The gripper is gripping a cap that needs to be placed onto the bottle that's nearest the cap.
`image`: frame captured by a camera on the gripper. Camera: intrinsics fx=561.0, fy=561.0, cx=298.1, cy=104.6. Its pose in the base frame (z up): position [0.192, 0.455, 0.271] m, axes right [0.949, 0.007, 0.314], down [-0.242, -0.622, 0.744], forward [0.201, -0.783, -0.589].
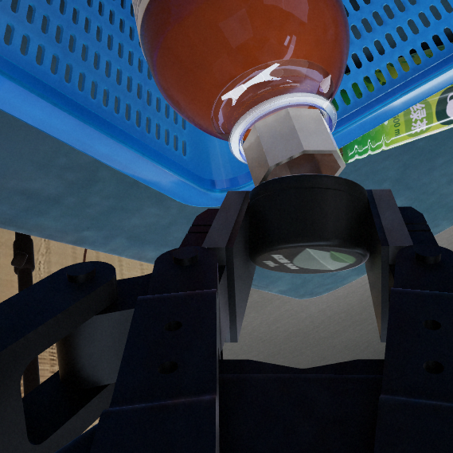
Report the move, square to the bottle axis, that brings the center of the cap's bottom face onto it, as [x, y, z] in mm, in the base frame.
[0.2, 0.0, 0.0]

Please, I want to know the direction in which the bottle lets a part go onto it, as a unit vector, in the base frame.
[0.00, 0.00, -1.00]

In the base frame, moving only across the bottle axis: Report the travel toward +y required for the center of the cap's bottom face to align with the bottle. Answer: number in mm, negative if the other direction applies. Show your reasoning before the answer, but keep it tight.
Move to the right ≈ 0.2 mm, along [0.98, 0.20, 0.00]
Move further from the camera ≈ 0.1 mm, along [0.20, -0.98, 0.00]
y: 0.2 × 0.2 + 0.1 × -0.98 = -0.1 mm
Final answer: -0.1

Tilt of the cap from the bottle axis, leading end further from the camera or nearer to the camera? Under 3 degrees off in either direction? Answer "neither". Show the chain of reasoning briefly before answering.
If it were straight, the cap would be seen about 63° from end-on
It's seen about 70° from end-on
Its back end leans 70 - 63 = 7° further from the camera, so its leading end points nearer to the camera
Final answer: nearer

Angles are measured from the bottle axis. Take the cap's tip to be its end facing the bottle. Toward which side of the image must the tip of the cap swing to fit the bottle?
Left

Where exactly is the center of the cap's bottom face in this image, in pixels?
(308, 195)

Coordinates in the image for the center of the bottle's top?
(301, 177)

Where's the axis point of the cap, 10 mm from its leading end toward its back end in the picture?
(308, 233)

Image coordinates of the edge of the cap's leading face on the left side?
(250, 198)

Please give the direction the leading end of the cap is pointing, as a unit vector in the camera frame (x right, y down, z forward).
[-0.01, -0.87, 0.49]

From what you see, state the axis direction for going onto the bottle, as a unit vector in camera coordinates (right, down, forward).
[-0.31, -0.74, 0.59]

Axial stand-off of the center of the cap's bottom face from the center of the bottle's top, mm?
5.7 mm

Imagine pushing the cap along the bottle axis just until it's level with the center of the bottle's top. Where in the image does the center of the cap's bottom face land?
(301, 177)

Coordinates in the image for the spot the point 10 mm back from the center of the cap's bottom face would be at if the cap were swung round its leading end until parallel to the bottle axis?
(321, 229)

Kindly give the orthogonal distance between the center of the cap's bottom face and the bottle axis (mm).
0.2 mm
